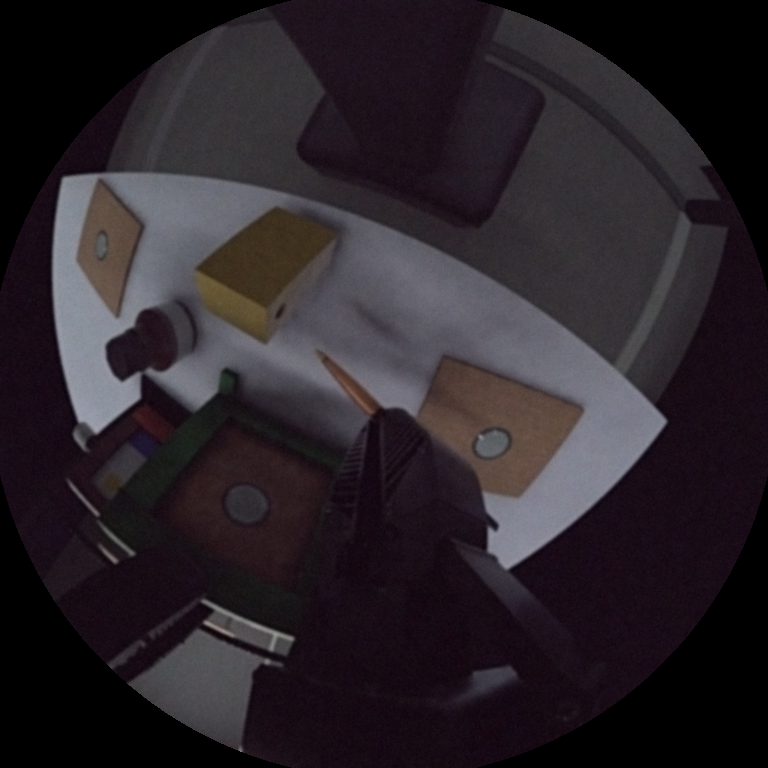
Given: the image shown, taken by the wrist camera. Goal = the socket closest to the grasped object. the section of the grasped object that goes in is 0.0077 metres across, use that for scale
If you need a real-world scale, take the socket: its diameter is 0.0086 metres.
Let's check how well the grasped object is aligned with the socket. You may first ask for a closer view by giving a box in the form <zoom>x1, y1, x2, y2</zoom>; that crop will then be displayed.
<zoom>250, 290, 390, 430</zoom>
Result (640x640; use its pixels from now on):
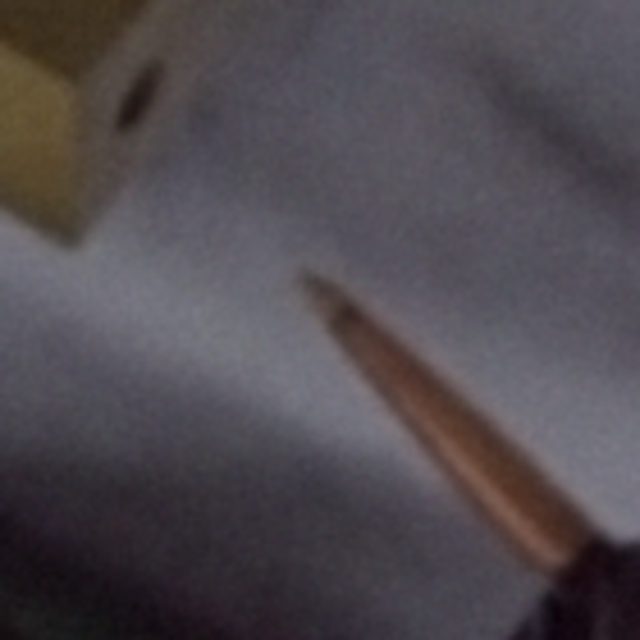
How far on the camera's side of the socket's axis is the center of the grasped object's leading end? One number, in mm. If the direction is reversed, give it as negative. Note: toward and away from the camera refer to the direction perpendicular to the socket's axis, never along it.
-7
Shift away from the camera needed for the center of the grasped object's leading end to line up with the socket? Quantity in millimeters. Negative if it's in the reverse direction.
-7
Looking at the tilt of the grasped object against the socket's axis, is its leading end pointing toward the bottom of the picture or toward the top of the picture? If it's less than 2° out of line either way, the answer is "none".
up
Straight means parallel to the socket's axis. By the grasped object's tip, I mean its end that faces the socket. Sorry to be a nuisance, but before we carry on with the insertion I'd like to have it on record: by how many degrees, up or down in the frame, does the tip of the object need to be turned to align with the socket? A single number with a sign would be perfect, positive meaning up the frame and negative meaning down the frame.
-16°
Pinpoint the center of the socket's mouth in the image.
x=140, y=97
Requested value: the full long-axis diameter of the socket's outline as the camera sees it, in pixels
86
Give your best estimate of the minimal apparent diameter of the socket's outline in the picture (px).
25
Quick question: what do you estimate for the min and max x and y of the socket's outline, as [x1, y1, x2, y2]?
[116, 59, 163, 134]
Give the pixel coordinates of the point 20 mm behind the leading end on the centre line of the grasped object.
x=431, y=409
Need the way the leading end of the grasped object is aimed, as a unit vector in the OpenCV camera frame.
[-0.69, -0.71, -0.13]
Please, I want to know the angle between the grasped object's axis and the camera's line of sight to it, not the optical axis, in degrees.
82
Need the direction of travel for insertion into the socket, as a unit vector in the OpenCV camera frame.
[-0.86, -0.49, -0.15]
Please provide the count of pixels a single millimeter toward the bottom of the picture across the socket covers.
10.0
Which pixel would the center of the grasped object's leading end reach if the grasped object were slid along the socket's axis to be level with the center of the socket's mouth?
x=120, y=170
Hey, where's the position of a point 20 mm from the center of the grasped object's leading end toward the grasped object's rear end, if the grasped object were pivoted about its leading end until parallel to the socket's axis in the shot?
x=465, y=365
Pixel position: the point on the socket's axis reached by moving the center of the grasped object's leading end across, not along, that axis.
x=328, y=202
